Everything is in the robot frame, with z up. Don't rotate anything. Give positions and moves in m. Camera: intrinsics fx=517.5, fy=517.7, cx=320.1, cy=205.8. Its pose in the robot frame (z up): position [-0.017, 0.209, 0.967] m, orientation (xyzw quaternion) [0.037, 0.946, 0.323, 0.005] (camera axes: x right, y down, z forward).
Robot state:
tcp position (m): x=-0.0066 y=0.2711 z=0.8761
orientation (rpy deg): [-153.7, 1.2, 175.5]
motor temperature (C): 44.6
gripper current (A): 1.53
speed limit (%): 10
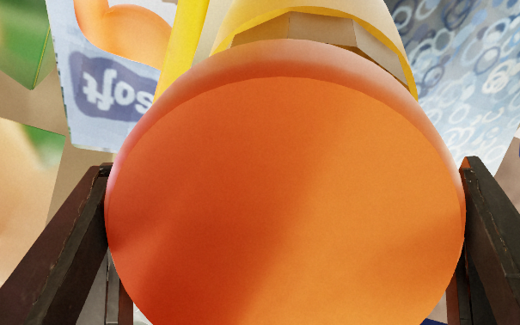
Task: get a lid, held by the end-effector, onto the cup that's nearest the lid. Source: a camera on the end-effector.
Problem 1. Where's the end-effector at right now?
x=-0.0066 y=0.2711 z=0.8761
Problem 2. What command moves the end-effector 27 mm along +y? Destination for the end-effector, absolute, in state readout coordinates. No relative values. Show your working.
Now at x=-0.0066 y=0.2711 z=0.8761
Move by x=0.0000 y=0.0270 z=0.0000
x: -0.0066 + 0.0000 = -0.0066
y: 0.2711 + 0.0270 = 0.2981
z: 0.8761 + 0.0000 = 0.8761
So: x=-0.0066 y=0.2981 z=0.8761
